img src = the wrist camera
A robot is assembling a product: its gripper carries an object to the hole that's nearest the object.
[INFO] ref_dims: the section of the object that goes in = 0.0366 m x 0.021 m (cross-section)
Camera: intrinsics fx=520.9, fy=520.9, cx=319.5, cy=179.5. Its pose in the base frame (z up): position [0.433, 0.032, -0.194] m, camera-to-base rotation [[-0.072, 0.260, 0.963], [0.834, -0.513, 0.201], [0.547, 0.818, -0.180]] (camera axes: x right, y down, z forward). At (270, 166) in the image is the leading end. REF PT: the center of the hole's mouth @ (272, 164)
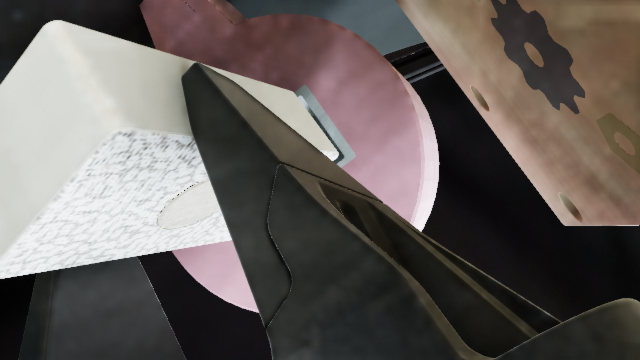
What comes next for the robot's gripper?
Tilt the object's tail end 7 degrees towards the camera, pivoting on its leading end. Twist it 3 degrees clockwise, as seen from its tail end. Shift the object 0.5 mm up in the image and 3.6 mm away from the camera. Then guide it straight in.
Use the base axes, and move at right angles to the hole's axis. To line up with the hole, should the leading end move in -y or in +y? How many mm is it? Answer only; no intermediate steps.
2.2 mm -y
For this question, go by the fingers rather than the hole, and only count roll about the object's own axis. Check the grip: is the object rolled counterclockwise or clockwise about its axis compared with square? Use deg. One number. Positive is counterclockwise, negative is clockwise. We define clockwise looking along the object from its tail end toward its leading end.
1
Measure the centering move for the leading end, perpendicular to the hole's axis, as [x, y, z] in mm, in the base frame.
[1.2, -2.2, -2.6]
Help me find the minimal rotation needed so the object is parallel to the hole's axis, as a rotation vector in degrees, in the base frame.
[-2, 4, -6]
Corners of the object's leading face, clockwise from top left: (207, 177), (296, 91), (342, 154), (245, 238)
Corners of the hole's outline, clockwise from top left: (205, 171), (301, 93), (345, 157), (243, 233)
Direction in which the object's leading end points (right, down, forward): [0.45, 0.00, 0.90]
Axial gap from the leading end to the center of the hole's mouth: 9.0 mm
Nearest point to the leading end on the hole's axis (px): (258, 164)
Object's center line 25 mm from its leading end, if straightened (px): (222, 165)
